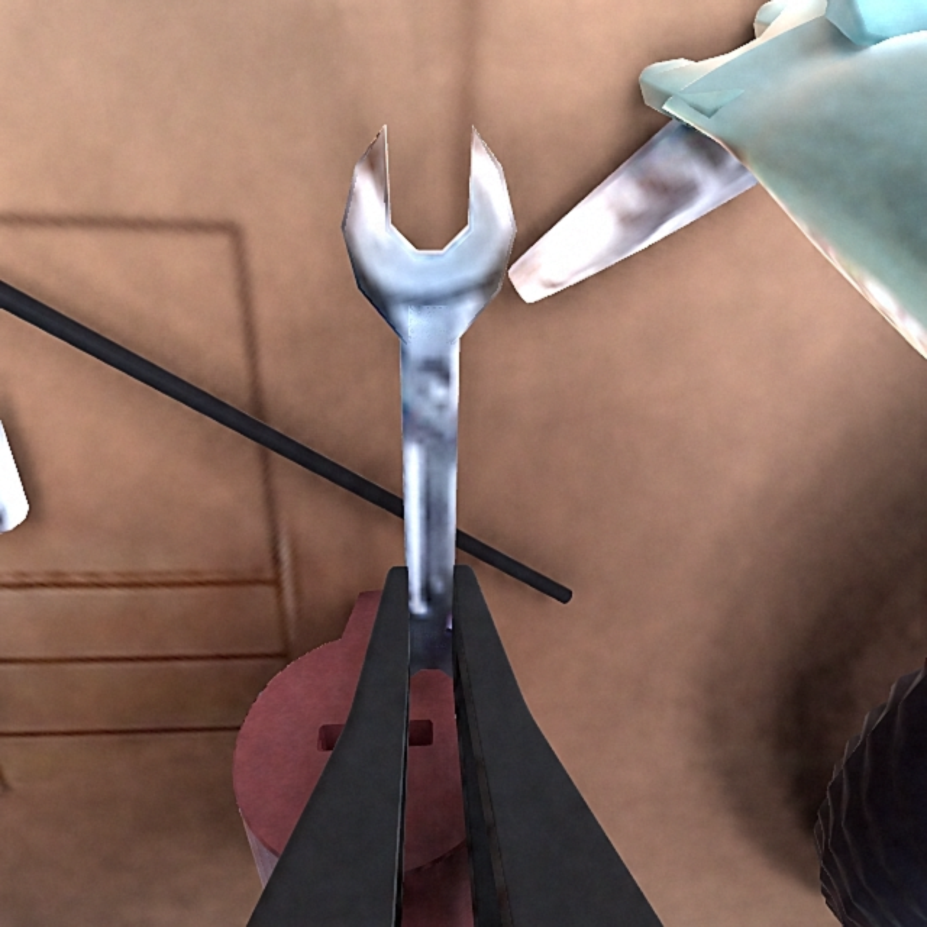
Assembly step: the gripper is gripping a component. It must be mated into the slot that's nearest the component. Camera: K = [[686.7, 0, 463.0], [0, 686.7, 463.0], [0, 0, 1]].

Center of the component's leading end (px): (430, 712)
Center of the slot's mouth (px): (375, 734)
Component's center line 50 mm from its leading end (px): (430, 522)
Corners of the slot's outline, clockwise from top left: (319, 725), (432, 719), (433, 745), (316, 751)
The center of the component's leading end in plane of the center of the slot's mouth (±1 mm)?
No
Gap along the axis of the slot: 3.7 mm
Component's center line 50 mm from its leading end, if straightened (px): (426, 530)
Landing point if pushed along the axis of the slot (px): (430, 723)
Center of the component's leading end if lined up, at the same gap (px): (374, 724)
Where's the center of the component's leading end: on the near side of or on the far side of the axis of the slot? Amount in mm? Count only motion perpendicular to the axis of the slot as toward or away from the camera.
Far side, 1.6 mm
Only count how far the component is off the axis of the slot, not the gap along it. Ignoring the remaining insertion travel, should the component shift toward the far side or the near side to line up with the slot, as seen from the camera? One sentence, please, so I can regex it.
It should shift toward the near side.
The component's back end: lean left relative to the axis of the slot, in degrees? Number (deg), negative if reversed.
-1
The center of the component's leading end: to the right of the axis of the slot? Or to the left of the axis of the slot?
Right
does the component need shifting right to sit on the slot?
no
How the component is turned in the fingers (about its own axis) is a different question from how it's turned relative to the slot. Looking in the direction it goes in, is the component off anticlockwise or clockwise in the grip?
clockwise
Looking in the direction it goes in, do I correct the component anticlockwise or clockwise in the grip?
anticlockwise
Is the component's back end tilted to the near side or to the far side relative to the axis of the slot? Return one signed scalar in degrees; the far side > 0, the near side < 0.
+3
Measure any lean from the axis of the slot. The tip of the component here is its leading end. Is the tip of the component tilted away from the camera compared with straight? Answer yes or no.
no
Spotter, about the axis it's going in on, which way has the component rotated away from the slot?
Clockwise
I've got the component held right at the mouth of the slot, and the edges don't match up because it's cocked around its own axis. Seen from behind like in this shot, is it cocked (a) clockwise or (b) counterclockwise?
a
